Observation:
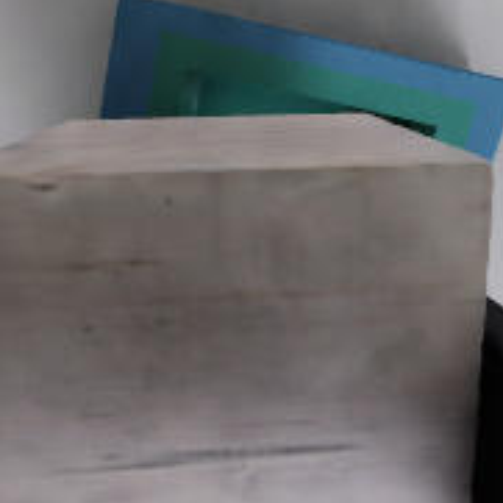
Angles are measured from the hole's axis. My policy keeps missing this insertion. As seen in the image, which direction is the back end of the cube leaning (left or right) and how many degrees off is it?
Right, 7 degrees

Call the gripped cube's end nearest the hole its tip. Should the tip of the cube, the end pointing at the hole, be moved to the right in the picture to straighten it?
Yes

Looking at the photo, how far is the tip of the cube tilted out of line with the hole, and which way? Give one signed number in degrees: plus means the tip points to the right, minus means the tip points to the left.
-7°

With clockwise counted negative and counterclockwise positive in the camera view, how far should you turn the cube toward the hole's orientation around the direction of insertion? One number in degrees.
-14°

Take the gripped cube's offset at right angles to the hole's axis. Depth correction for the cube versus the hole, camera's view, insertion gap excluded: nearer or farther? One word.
nearer

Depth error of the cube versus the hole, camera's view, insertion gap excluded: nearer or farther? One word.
farther

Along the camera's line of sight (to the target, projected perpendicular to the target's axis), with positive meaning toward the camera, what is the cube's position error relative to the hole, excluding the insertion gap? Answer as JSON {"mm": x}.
{"mm": -6.7}

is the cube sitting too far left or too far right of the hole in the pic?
too far left

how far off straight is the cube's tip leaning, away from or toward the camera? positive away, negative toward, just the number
+2°

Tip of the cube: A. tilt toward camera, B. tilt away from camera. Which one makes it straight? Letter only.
A

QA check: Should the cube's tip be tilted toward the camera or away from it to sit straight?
The tip should be tilted 2° toward the camera.
